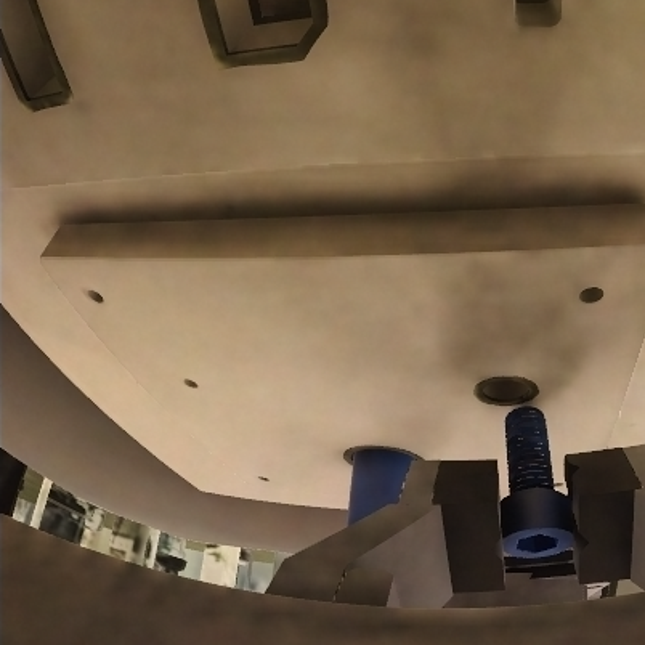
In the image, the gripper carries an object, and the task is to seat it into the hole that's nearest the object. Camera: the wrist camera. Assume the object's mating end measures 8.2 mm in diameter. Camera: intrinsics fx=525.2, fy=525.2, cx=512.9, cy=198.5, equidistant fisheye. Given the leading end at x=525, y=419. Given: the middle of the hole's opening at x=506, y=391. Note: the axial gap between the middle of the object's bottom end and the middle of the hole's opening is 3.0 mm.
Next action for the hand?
Tilt the object's rear end 13° away from the camera, pivoting on its leading end. Move the object 3 mm left and 7 mm towards the camera. Then slide it straight in.
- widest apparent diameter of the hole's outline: 46 px
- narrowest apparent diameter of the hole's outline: 22 px
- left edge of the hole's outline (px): x=482, y=393
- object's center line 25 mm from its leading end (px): x=536, y=529
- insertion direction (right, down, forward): [-0.05, -0.65, 0.76]
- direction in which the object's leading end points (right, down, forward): [-0.06, -0.47, 0.88]
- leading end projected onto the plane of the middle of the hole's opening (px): x=524, y=406
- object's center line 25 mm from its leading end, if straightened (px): x=533, y=539
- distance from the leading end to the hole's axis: 7 mm
